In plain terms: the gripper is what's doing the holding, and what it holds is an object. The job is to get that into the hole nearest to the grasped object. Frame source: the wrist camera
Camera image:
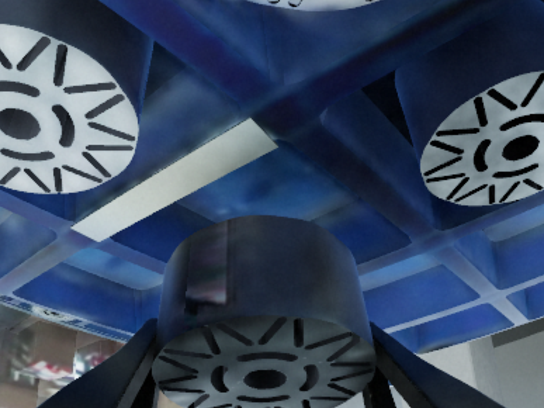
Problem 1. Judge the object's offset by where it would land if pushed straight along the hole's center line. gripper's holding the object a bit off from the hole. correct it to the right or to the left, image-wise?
to the right
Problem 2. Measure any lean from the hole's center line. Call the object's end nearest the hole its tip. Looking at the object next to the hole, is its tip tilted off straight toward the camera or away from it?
Its tip is tilted off away from the camera.
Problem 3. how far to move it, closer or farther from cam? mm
farther, 19.6 mm
